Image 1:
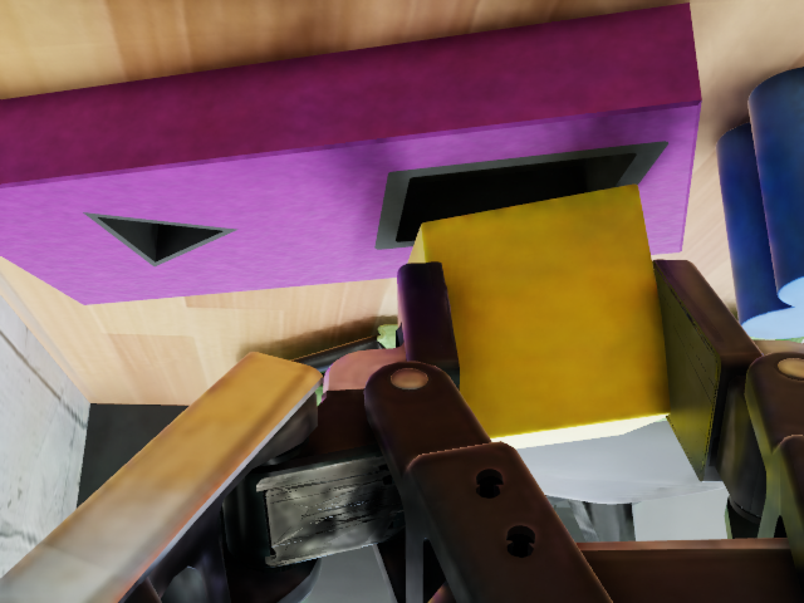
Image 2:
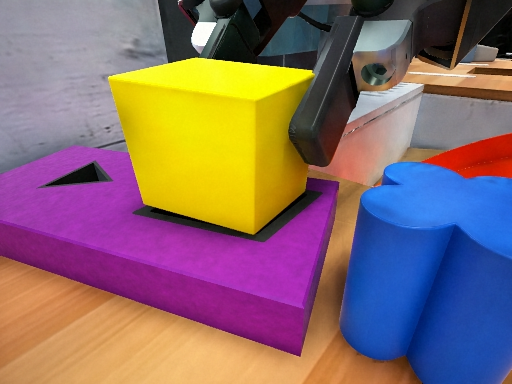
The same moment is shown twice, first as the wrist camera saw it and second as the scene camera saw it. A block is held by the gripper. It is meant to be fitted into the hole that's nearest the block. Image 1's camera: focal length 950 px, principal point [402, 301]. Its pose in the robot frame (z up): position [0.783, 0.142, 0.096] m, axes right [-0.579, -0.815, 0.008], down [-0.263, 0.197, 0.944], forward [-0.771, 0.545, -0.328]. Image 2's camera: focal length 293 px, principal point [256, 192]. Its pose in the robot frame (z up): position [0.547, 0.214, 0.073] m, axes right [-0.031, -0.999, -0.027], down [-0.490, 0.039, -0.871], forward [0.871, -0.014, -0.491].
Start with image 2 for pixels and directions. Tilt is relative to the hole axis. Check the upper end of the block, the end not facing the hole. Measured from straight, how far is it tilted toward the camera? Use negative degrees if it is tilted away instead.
7°
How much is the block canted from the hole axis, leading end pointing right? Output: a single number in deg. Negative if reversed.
-2
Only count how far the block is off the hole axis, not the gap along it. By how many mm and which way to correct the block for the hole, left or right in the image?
1.3 mm right
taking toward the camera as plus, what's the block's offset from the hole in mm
+3.5 mm
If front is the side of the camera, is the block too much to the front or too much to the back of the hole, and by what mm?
Too much to the front, 3.5 mm.
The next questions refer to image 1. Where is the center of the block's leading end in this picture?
[510, 229]
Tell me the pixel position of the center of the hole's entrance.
[504, 202]
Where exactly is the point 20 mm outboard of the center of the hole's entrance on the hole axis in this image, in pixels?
[509, 300]
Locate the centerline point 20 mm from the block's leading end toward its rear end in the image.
[525, 330]
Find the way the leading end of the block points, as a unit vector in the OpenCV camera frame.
[-0.11, -0.96, 0.25]
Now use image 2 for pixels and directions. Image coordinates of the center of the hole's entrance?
[231, 202]
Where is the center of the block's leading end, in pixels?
[227, 197]
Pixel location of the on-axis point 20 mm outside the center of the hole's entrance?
[227, 149]
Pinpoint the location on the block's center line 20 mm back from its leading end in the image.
[224, 144]
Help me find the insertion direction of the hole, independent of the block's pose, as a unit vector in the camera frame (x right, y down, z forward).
[0.03, 0.87, 0.49]
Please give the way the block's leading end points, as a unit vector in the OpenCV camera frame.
[-0.02, 0.80, 0.60]
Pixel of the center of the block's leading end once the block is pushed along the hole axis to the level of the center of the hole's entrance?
[228, 207]
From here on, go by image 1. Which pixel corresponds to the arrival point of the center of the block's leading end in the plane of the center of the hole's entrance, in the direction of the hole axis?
[509, 209]
